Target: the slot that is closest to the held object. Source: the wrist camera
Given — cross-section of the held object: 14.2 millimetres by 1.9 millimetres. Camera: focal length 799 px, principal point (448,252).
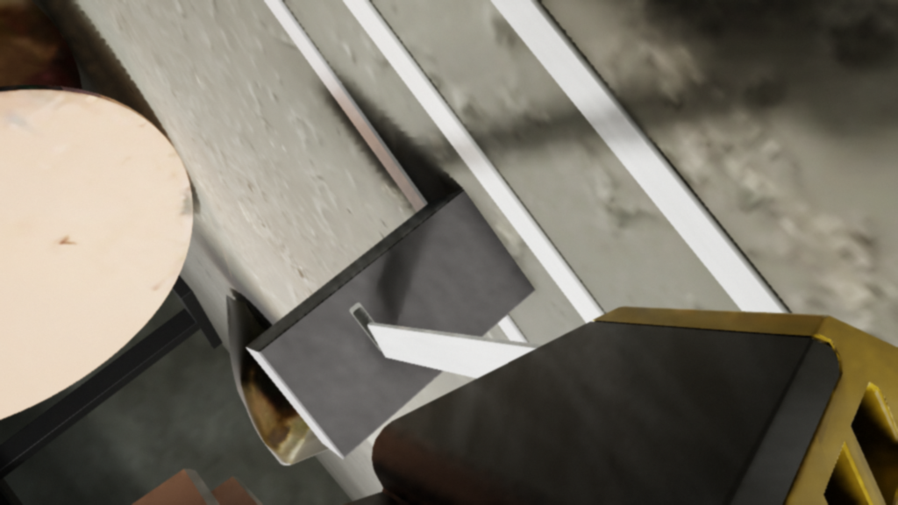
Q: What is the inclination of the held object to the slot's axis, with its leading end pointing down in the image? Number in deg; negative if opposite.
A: -0.7
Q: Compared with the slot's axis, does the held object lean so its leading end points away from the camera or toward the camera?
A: toward
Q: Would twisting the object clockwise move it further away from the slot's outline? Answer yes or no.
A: Yes
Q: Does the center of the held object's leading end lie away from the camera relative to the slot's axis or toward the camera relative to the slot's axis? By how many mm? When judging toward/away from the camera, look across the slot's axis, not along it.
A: away, 3 mm
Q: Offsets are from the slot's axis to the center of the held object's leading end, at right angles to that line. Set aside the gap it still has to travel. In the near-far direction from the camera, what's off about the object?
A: It's too far from the camera.
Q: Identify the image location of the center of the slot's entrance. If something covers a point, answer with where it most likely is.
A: (369,326)
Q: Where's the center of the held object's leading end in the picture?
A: (378,339)
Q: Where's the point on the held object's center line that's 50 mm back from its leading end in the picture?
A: (437,350)
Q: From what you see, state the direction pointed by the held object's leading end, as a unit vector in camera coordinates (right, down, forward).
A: [-0.44, 0.03, 0.90]
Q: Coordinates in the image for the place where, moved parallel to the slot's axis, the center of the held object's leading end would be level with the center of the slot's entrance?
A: (375,339)
